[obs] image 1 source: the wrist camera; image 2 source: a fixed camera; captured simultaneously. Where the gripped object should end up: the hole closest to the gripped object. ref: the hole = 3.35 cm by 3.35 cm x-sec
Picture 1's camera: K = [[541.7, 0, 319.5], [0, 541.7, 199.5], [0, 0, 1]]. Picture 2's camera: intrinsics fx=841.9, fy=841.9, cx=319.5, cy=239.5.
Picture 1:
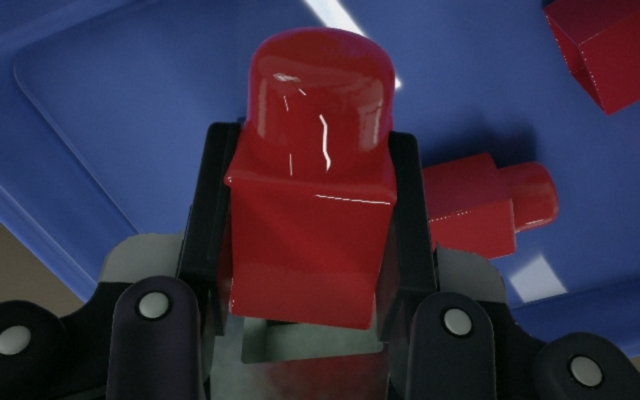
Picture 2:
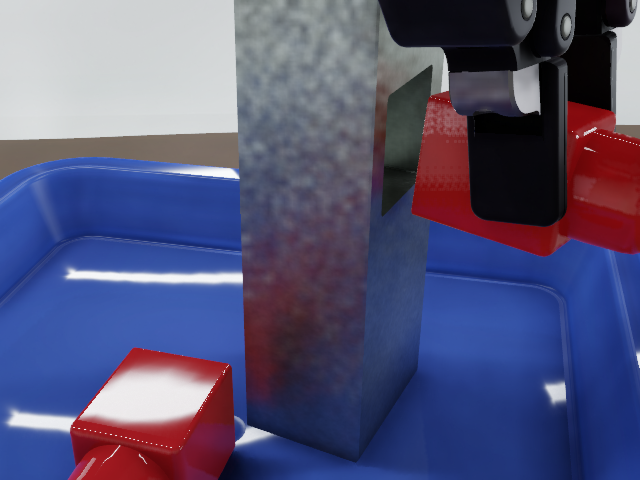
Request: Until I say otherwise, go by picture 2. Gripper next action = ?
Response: Swing the gripped object's tail end 5 deg up in the image and 9 deg farther from the camera, pivoting on its leading end. Roll it 7 deg counterclockwise, as seen from its tail end. Then push it straight in.
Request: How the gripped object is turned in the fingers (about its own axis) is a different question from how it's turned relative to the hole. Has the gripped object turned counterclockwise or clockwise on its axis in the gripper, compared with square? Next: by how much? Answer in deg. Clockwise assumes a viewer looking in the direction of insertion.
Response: Clockwise, 5 deg
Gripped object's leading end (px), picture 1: [307, 271]
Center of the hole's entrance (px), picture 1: [310, 301]
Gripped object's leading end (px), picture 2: [447, 146]
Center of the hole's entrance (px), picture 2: [407, 138]
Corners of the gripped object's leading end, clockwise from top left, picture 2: [428, 95], [483, 80], [464, 189], [409, 215]
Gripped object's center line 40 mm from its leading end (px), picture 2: [594, 186]
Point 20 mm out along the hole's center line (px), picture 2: [479, 151]
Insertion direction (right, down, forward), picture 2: [-0.90, -0.22, 0.38]
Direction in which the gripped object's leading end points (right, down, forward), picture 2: [-0.81, -0.30, 0.50]
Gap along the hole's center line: 11.4 mm
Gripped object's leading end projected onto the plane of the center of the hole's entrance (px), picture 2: [407, 138]
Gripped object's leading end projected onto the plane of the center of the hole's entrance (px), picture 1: [312, 301]
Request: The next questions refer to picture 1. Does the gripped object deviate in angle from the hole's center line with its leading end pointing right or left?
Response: Left
